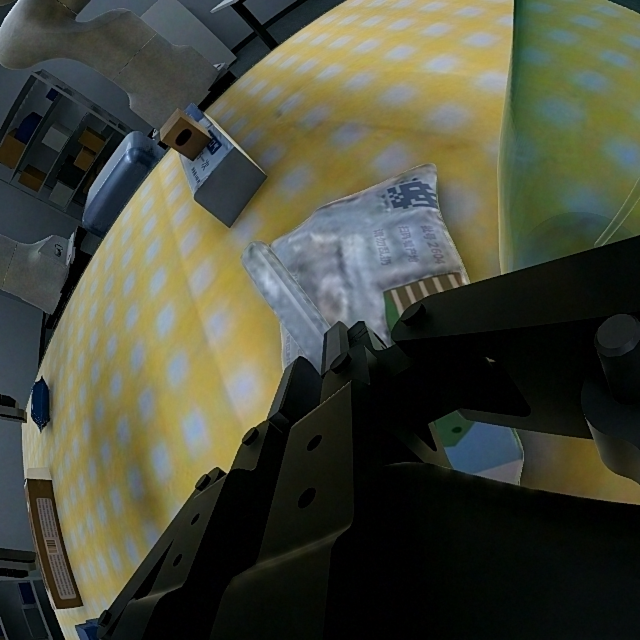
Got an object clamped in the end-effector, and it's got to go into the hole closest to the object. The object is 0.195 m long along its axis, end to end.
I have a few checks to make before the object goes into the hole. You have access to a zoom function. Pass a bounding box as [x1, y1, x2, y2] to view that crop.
[0, 80, 310, 390]
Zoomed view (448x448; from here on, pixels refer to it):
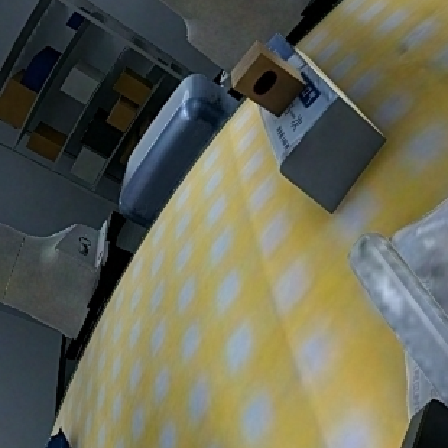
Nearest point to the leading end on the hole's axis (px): (326, 253)

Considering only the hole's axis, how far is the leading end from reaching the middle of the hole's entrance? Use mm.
Hard to tell from this far: about 153 to 183 mm. A closer look would settle it.

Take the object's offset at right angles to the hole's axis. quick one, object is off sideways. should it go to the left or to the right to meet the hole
to the left
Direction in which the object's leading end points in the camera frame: [-0.55, -0.77, 0.31]
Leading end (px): (359, 239)
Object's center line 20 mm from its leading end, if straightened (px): (380, 282)
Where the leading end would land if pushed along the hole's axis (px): (282, 76)
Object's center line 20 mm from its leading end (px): (391, 286)

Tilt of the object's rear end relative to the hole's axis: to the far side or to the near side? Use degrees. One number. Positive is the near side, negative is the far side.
-12.3

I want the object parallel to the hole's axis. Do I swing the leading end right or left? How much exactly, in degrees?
7.0° right
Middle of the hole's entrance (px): (265, 83)
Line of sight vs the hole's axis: 18.3°
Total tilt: 14.2°
